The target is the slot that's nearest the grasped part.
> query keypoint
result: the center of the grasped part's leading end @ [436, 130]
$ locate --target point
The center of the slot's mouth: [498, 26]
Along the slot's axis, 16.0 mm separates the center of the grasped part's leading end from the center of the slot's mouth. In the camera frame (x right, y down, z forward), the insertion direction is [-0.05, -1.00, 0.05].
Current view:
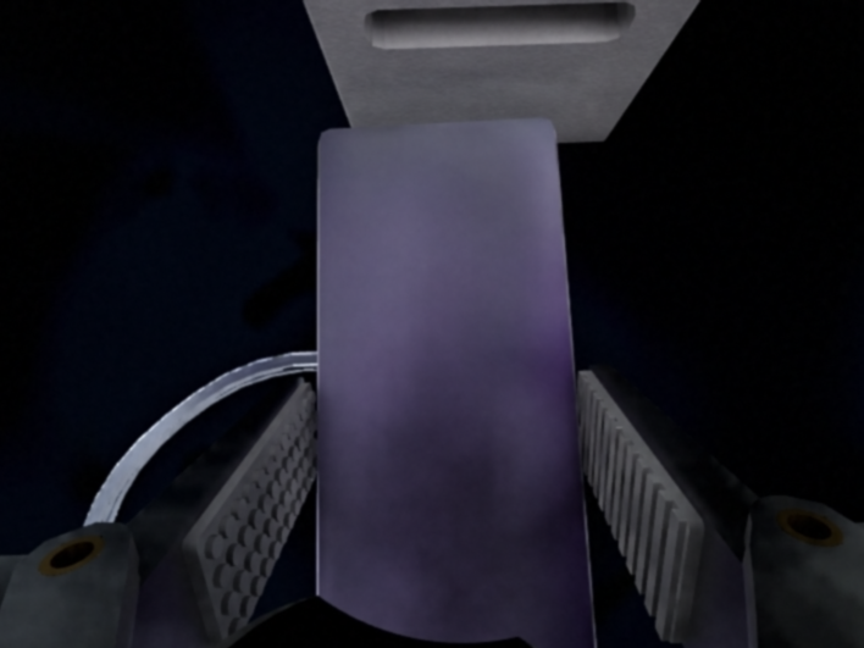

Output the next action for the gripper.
Swing the grasped part's back end 5.8° further from the camera, pivoting on its leading end. Move the grasped part 17 mm to the right and 15 mm nearer to the camera. Then guide it straight in.
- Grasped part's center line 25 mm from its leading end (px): [440, 217]
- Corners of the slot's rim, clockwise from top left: [359, 10], [643, 1], [621, 41], [368, 49]
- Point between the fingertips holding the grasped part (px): [448, 408]
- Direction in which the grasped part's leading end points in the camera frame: [-0.04, -0.99, 0.15]
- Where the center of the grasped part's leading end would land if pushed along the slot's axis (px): [434, 72]
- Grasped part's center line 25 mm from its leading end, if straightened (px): [440, 221]
